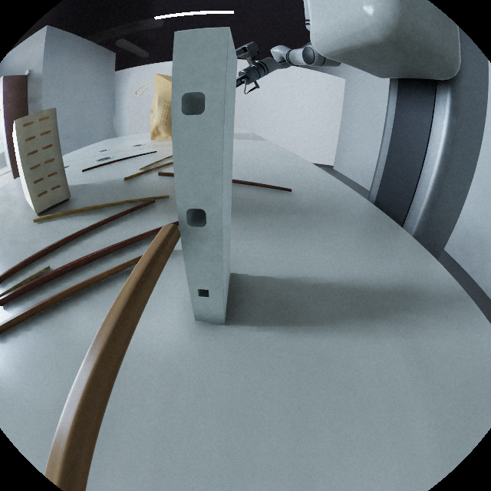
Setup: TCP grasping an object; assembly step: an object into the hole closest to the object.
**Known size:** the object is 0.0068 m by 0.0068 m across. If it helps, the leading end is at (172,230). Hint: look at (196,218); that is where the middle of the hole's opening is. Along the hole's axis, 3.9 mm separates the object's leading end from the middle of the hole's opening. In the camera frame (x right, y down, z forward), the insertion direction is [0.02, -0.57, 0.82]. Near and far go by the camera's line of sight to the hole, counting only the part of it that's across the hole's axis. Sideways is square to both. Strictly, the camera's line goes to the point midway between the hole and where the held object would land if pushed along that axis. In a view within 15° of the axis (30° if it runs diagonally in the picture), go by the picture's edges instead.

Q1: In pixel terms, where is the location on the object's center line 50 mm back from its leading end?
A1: (111,342)
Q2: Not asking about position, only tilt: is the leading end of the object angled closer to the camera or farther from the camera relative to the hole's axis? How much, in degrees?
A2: farther, 1 degree
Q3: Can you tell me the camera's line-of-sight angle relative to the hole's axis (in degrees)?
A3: 30 degrees
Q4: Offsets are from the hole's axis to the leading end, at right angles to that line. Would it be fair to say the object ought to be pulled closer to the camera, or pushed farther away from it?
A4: pulled
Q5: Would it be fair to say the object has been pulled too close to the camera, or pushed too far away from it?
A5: pushed
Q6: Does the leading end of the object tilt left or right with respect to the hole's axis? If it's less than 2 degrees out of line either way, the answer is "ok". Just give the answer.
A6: ok
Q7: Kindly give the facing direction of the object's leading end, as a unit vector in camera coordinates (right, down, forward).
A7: [0.03, -0.55, 0.83]
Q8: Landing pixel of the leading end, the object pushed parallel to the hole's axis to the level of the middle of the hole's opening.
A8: (175,226)
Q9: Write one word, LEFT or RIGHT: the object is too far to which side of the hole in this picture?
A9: LEFT
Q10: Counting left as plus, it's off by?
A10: 6 mm
